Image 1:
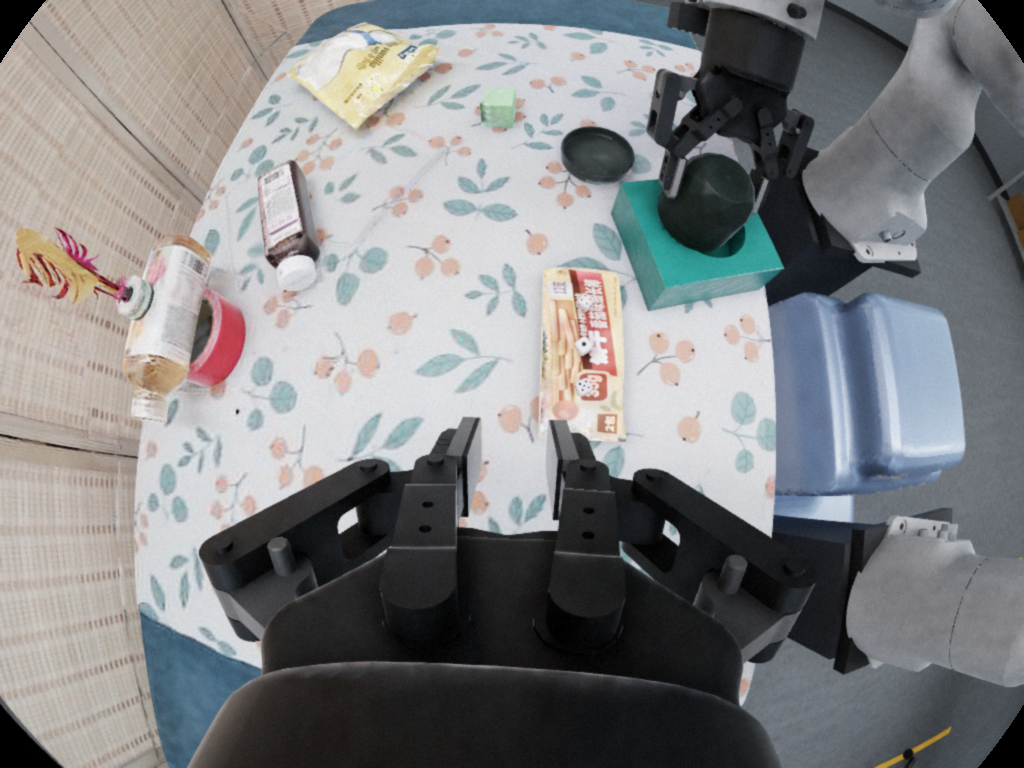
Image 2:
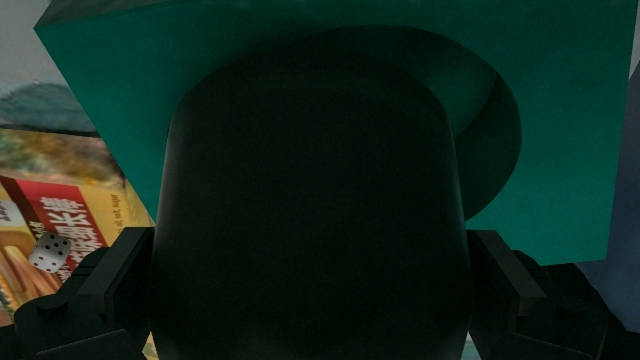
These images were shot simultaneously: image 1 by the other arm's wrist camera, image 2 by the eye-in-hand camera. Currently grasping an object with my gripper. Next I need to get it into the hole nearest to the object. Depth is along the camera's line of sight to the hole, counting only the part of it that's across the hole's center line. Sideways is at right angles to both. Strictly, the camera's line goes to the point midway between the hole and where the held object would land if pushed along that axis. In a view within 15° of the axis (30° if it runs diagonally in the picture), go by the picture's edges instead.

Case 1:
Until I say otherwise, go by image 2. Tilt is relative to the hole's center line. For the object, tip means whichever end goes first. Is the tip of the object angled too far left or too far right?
Too far left

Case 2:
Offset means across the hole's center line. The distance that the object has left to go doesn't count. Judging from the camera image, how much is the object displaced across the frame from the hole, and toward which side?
16.4 mm toward the left

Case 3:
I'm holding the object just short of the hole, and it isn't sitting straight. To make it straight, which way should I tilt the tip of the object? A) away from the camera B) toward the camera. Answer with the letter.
A

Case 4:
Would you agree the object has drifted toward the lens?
Yes

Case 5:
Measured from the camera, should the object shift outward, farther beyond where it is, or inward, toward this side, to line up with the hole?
Outward

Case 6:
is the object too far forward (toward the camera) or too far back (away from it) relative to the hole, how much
too far forward, 1.6 mm
